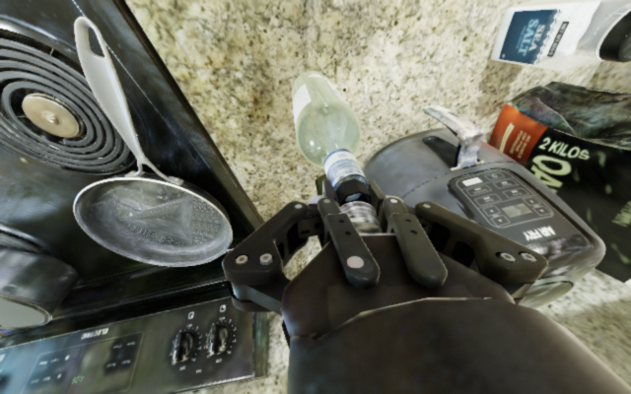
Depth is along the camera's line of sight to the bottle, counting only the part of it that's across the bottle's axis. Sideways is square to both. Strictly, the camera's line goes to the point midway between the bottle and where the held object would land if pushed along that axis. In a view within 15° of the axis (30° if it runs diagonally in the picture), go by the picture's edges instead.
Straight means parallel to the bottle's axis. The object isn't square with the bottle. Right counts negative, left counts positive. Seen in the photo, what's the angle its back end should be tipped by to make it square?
-6°
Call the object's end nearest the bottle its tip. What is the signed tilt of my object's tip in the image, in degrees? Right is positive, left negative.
6°
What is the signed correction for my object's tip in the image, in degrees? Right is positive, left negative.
-6°
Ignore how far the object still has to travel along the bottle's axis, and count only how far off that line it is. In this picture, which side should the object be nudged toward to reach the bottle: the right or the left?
It should be nudged toward the right.
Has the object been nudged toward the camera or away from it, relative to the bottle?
Away from it
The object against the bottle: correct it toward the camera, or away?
toward the camera
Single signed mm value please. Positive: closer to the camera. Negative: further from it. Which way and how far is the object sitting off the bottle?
-4
